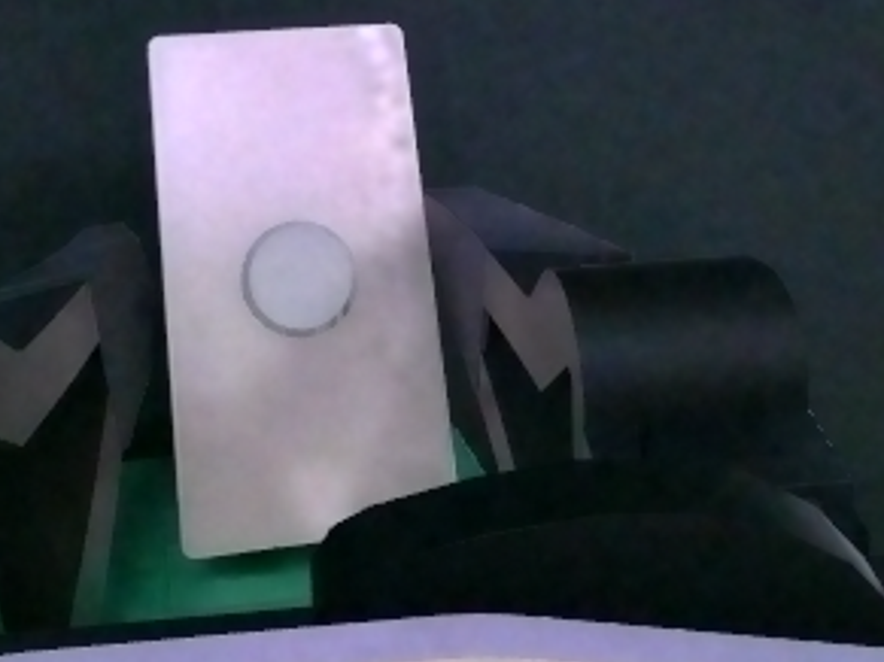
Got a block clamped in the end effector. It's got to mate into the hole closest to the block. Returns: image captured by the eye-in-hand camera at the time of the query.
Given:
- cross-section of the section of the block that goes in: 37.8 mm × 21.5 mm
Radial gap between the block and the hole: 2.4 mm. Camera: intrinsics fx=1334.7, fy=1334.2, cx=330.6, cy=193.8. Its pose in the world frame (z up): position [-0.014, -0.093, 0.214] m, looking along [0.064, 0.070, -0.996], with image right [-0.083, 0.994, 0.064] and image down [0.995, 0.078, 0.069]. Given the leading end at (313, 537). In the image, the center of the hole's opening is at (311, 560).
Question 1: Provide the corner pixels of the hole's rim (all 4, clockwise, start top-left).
(164, 546), (449, 514), (479, 577), (151, 613)

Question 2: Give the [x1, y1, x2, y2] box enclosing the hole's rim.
[151, 514, 479, 613]

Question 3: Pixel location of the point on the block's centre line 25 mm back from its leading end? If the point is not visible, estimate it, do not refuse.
(299, 359)

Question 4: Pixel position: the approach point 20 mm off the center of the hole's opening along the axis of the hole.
(298, 419)

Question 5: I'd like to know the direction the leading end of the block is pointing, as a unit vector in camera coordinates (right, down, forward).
[0.08, 0.99, -0.13]

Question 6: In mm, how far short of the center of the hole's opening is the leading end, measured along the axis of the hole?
2.3 mm

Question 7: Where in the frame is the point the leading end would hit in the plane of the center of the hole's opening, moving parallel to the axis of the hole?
(315, 553)

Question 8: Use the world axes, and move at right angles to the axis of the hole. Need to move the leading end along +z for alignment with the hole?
Yes

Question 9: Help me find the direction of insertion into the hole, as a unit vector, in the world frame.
[0.98, 0.17, 0.00]

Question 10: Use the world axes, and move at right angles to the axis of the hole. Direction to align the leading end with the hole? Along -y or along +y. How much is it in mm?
0.7 mm -y

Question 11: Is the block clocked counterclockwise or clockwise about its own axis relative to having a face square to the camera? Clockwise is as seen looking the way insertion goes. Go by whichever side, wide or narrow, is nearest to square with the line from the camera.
Counterclockwise

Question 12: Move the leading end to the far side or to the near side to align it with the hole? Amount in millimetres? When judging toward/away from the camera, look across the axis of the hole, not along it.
2.8 mm to the near side

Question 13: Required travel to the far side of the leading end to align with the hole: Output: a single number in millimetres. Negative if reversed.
-2.8

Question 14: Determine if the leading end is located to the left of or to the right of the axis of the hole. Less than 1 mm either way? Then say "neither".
neither

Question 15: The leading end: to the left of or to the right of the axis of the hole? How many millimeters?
0.6 mm right

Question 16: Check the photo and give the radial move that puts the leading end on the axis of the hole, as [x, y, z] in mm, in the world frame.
[0.1, -0.7, 2.8]

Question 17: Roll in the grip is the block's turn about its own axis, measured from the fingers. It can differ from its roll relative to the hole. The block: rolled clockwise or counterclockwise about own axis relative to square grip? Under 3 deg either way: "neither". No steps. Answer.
Counterclockwise

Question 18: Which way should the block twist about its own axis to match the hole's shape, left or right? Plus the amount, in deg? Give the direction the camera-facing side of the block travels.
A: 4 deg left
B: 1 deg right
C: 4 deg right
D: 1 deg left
A

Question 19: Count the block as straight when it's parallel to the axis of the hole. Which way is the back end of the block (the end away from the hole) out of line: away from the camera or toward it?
Away from the camera

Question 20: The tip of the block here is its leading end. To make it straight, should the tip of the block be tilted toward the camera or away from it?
The tip should be tilted 12° away from the camera.

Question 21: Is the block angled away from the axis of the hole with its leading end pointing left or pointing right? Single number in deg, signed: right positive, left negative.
-1
